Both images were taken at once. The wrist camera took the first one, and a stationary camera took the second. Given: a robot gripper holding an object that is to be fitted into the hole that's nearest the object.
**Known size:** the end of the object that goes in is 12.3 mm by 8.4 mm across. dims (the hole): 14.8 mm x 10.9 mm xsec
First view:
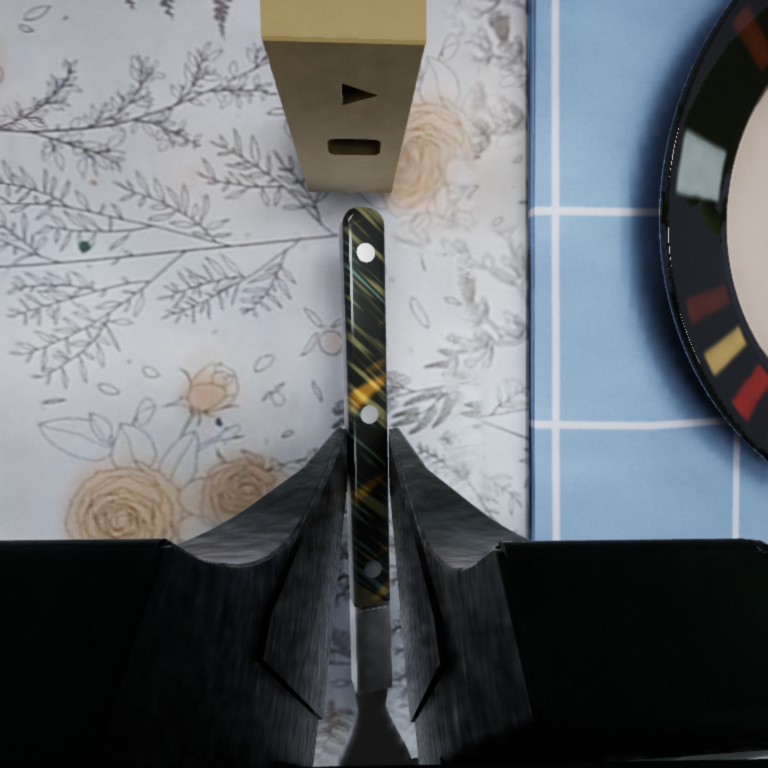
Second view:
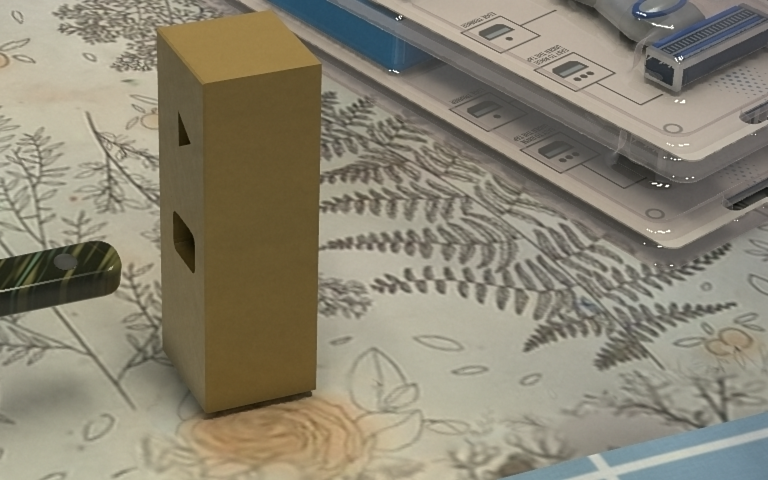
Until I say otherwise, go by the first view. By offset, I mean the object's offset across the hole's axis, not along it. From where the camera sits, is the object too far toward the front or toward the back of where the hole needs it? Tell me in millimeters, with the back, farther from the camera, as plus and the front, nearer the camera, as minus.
+2 mm

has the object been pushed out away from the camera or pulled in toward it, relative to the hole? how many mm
pushed out away from the camera, 2 mm

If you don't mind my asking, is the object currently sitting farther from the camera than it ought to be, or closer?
farther

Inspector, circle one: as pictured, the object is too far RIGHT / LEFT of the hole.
Right

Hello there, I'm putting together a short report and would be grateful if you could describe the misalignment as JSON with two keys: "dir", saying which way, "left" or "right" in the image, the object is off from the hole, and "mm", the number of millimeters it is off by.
{"dir": "right", "mm": 2}

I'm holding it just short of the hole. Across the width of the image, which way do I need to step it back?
To the left.
